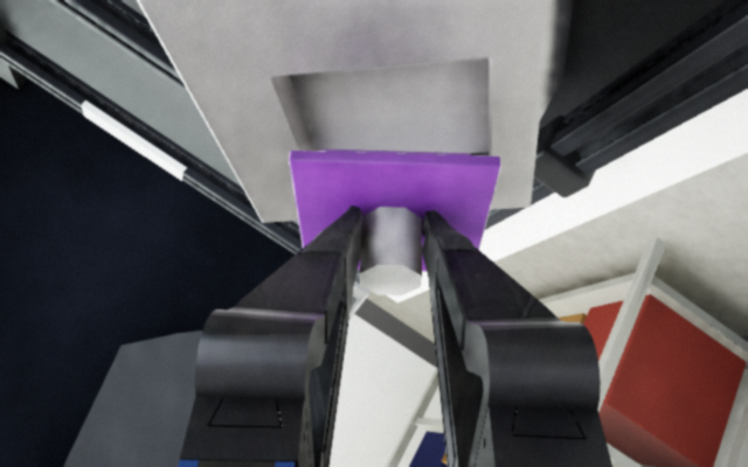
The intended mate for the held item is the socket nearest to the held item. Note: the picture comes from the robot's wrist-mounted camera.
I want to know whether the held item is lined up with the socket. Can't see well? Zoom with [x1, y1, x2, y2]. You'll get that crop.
[120, 0, 580, 460]
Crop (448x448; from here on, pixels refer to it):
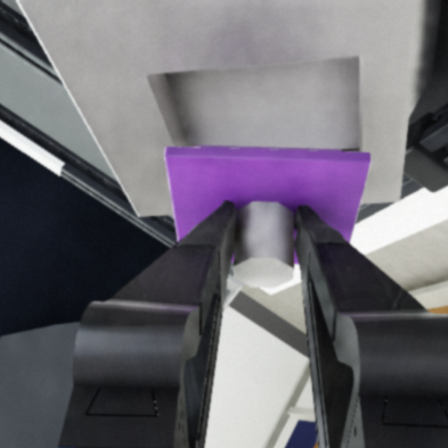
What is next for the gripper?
Swing the held item's tail end 3 deg away from the camera, pivoting on its leading end. Roll it 9 deg counterclockwise, as seen from its tail end. Shift the held item 6 mm towards the camera. Then guide it straight in.
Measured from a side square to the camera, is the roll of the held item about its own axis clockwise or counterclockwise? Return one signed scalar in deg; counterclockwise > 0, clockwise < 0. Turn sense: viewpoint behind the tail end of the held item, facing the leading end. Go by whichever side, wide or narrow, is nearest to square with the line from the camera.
-1
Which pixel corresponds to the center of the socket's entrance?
[265, 134]
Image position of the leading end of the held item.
[265, 190]
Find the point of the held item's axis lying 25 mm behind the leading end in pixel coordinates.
[263, 264]
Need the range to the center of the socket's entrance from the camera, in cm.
19.0 cm
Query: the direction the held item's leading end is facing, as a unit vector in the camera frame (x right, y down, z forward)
[0.03, -0.83, 0.55]
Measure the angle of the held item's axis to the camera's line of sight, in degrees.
53 deg
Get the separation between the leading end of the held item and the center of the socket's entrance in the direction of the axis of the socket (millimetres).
16 mm
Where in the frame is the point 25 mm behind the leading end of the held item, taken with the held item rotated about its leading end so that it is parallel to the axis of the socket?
[264, 266]
